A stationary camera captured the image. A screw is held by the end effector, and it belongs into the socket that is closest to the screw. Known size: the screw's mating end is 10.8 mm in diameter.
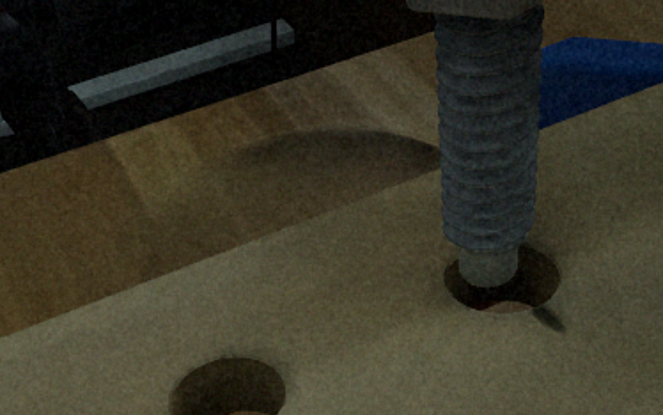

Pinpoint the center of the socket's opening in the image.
(502, 276)

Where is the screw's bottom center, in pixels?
(488, 269)

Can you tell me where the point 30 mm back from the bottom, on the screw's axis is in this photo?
(488, 65)

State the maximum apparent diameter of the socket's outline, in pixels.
113 px

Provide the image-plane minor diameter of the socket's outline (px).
69 px

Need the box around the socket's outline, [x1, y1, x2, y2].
[446, 242, 559, 311]

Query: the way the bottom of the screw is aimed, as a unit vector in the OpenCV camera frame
[0.19, 0.61, 0.77]

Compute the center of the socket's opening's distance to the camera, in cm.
14.5 cm

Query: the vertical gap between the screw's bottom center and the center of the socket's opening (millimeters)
3 mm

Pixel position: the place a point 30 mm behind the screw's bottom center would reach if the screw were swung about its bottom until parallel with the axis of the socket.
(495, 51)

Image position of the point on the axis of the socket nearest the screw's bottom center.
(503, 260)

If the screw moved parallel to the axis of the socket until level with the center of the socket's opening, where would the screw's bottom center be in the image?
(487, 285)

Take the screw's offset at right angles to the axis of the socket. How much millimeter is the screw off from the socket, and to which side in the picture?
2 mm to the left

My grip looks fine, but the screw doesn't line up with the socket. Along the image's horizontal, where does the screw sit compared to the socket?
To the left of it.

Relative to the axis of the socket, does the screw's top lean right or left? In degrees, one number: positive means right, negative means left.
-1

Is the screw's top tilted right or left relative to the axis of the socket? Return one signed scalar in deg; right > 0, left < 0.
-1

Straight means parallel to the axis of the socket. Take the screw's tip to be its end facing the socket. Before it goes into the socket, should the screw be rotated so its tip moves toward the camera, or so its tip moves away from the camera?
It should be rotated so its tip moves toward the camera.

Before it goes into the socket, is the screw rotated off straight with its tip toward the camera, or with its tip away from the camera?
It's rotated with its tip away from the camera.

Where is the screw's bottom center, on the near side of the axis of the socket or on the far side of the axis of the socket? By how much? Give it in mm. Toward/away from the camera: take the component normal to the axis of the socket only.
Near side, 2 mm

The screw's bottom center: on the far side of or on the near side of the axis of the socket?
Near side
